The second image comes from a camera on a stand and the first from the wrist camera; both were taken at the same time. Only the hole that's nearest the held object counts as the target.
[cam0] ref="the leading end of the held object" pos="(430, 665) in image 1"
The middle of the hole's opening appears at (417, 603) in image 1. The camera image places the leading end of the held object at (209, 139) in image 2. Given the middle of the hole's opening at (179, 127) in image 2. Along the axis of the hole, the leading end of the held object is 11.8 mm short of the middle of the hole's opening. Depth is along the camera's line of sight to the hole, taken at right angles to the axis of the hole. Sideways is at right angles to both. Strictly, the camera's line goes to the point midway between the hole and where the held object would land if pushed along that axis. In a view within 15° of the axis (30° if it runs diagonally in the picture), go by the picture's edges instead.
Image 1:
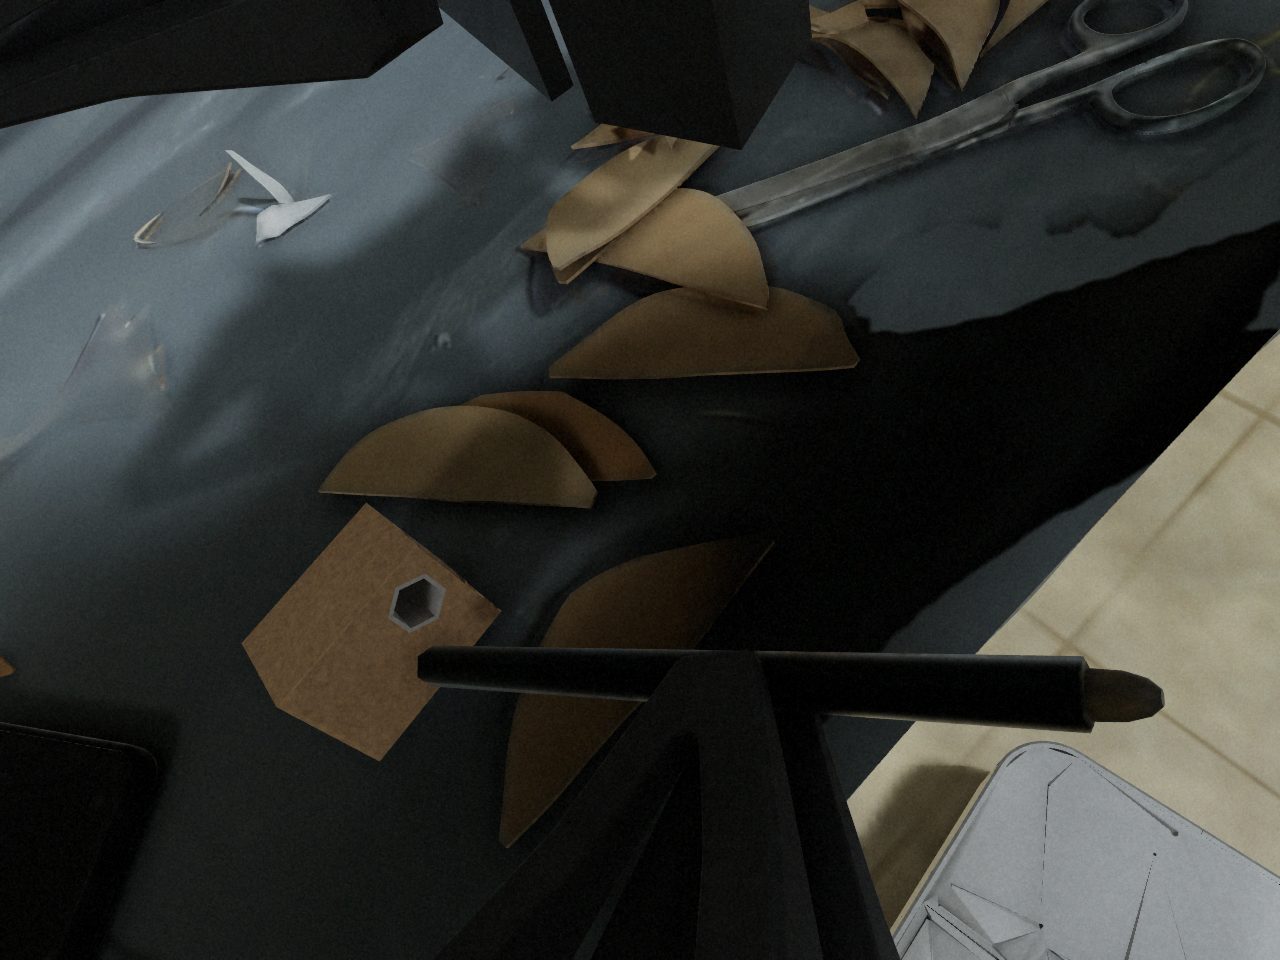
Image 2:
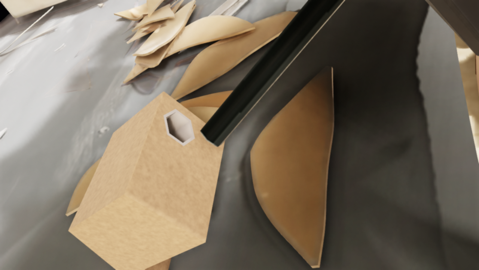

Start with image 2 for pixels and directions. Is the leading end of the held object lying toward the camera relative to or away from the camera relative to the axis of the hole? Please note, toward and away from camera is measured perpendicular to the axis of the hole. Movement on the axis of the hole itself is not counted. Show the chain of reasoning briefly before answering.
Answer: Image 2: leading end at (209, 139), hole at (179, 127)
Image 1: leading end at (430, 665), hole at (417, 603)
Let g be the gap along the axis, d the offset away from image 2's camera, and s the offset downward in image 2
s ≈ 9.2 mm
In image 2 it looks 5.7 mm out along the axis: 0.76 g + 0.65 d - 0.03 s = 5.7
In image 1 it looks 7.8 mm across the axis (down is positive): -0.93 d + 0.37 s = 7.8
Solving: g = 11.9 mm, d = -4.7 mm
Answer: toward
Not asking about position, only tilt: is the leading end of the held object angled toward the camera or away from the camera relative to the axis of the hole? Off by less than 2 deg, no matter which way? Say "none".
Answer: toward
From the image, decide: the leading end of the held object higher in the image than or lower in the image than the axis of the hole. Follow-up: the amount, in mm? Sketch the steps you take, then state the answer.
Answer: Leading end at (209, 139), hole at (179, 127)
Gap along the axis ≈ 11.8 mm
Pushed straight in, it lands at (187, 153)
Its miss has a component of 26.4 px down in the image
Scale that way ≈ 2.86 px/mm
Offset = 26.4 / 2.86 = 9.2 mm
Answer: lower, 9.2 mm
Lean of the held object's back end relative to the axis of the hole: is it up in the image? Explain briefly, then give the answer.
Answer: Leading end at (209, 139)
50 mm back along its center line: (312, 17)
If it were straight, that would be at (336, 56)
The difference has a component of 46.7 px up in the image
At about 3.58 px/mm, that's 46.7 / 3.58 = 13.0 mm
Its back end leans asin(13.0 / 50) = 15° that way, so its leading end points down in the image
Answer: yes
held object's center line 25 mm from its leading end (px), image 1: (501, 668)
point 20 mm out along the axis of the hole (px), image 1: (453, 638)
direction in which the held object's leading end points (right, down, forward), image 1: [-0.75, 0.12, 0.65]
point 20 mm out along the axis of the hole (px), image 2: (217, 99)
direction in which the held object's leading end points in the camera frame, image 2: [-0.63, 0.73, 0.26]
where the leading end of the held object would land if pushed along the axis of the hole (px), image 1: (410, 644)
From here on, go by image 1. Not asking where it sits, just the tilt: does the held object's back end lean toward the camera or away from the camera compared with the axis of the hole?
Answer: toward
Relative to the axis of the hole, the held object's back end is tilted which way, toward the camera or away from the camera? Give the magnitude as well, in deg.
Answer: toward, 8 deg
